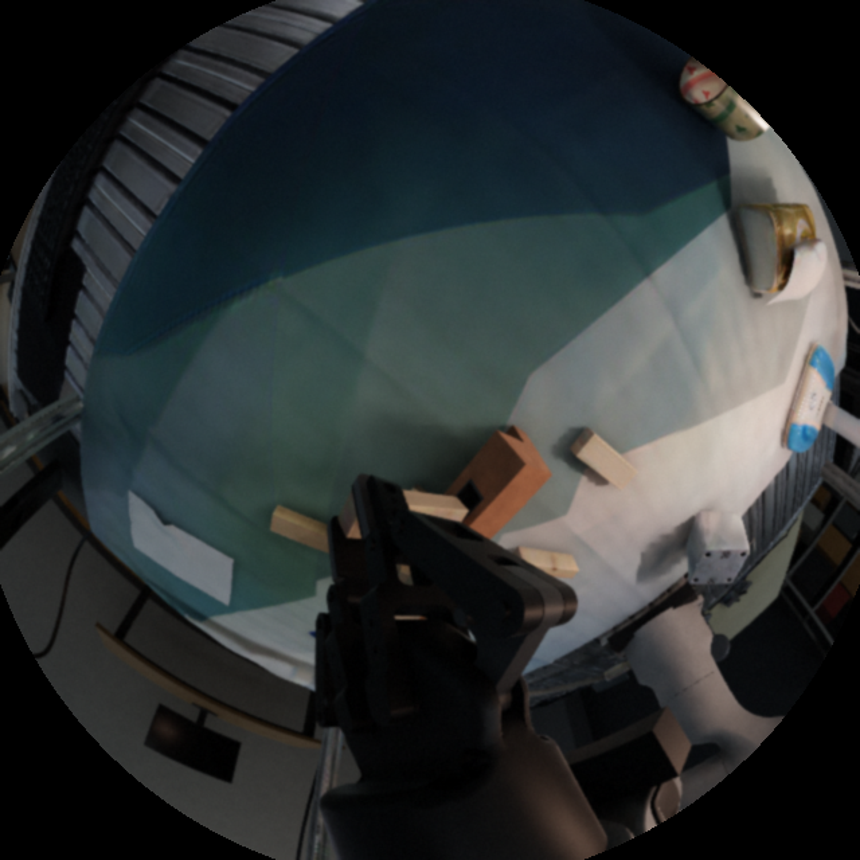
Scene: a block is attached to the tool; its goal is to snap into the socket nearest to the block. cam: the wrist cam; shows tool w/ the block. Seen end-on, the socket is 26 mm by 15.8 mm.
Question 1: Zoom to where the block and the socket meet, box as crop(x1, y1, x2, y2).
crop(310, 410, 520, 620)
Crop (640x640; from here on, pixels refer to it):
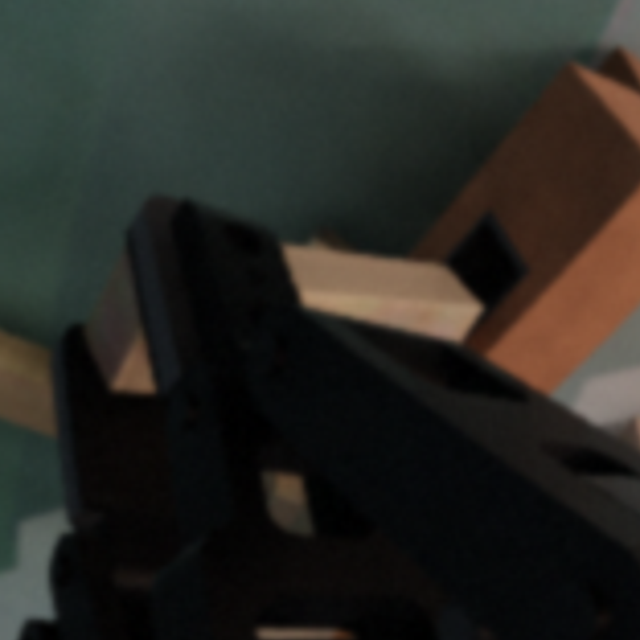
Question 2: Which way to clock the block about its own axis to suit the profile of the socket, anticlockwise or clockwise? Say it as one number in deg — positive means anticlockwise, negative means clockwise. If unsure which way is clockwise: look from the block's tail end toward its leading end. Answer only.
-8.9
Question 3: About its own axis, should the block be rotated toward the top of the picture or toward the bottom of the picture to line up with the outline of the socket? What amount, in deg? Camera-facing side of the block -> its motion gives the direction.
down, 8.9°
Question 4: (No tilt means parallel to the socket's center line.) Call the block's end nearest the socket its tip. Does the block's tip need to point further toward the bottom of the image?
Yes
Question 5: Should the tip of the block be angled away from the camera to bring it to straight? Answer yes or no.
no
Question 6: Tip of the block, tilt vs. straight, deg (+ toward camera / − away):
-3.5°
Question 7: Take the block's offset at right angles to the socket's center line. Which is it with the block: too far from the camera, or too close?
Too far from the camera, 3 mm.
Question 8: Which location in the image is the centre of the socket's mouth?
(465, 288)
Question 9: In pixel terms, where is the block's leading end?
(434, 330)
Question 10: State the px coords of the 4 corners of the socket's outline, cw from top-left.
(485, 220), (520, 273), (444, 355), (415, 301)
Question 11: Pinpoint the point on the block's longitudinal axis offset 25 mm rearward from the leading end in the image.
(348, 326)
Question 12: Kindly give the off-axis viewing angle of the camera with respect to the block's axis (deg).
41.5°
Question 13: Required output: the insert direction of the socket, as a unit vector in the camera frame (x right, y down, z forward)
[0.75, 0.28, 0.60]
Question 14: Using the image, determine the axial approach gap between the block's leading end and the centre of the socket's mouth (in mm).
4 mm
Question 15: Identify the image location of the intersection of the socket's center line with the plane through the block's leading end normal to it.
(451, 286)
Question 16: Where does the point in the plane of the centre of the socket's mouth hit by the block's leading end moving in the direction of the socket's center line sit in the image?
(448, 332)
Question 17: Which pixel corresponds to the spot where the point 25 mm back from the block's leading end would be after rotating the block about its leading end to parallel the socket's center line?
(344, 318)
